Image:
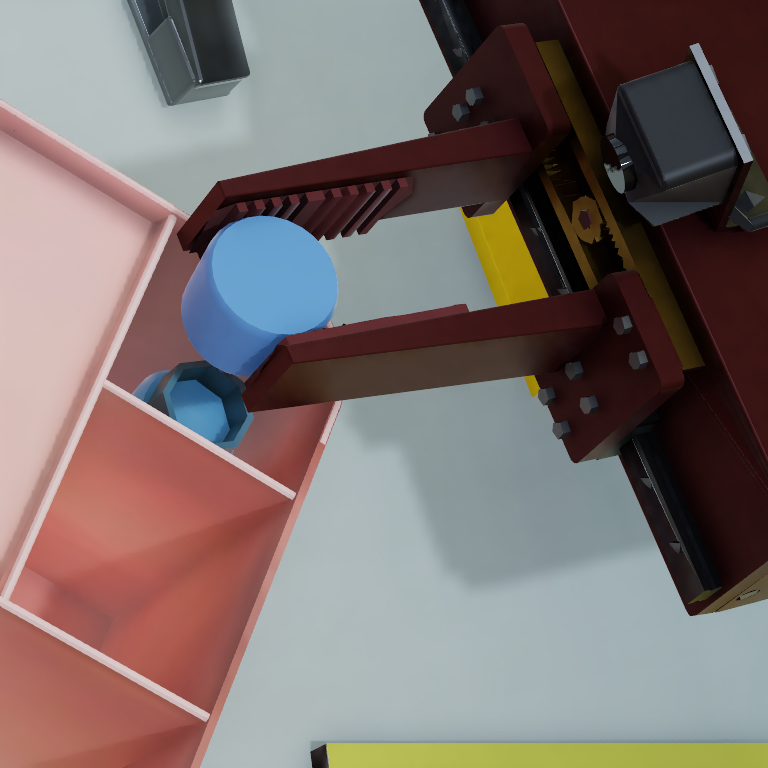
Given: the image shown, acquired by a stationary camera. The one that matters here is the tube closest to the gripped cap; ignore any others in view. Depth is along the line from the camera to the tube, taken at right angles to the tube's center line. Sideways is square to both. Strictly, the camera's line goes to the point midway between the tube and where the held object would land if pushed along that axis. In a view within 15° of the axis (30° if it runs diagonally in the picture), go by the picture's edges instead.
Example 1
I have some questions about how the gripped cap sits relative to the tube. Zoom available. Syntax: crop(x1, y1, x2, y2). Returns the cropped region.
crop(30, 160, 330, 460)
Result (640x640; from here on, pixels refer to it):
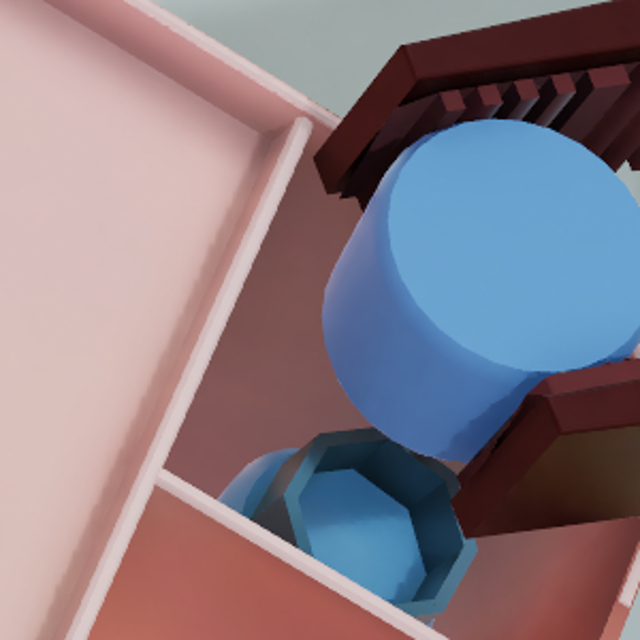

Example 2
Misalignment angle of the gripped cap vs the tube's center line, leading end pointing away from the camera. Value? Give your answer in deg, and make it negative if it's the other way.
+2.0

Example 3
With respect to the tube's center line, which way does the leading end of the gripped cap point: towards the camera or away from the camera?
away

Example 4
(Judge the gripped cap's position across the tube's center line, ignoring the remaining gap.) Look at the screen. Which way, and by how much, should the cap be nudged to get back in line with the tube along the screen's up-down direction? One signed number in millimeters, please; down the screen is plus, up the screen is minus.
+9.2 mm

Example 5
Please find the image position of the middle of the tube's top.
[381, 522]

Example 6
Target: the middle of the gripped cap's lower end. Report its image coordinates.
[446, 347]

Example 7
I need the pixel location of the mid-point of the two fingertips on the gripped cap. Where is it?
[442, 291]

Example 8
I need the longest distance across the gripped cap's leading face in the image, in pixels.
271 px

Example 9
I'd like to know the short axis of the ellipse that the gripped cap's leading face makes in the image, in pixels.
223 px

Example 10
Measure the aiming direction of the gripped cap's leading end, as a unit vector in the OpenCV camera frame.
[-0.37, 0.43, 0.82]

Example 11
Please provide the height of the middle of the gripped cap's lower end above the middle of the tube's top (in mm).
22.3 mm

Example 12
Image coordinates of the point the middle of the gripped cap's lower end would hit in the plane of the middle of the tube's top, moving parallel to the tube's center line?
[343, 430]
